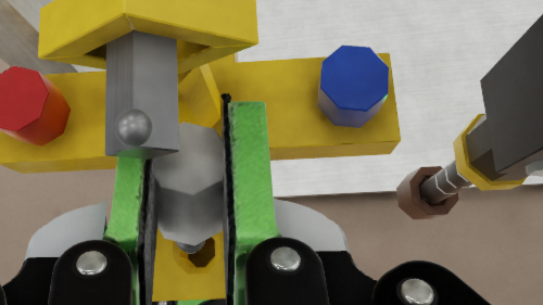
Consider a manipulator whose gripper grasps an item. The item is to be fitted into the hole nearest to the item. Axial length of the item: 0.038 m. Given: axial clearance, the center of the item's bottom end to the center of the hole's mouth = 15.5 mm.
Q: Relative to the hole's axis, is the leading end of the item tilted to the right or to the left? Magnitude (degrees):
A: 6 degrees left
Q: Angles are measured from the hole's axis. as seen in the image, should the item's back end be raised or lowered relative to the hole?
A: it should be lowered.
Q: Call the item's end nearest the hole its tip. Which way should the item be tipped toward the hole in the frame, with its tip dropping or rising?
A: rising
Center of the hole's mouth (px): (196,248)
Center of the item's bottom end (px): (190,246)
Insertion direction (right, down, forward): [0.10, 0.36, 0.93]
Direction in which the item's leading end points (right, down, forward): [0.00, 0.71, 0.70]
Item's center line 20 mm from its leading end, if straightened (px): (178,242)
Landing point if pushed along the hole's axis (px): (198,249)
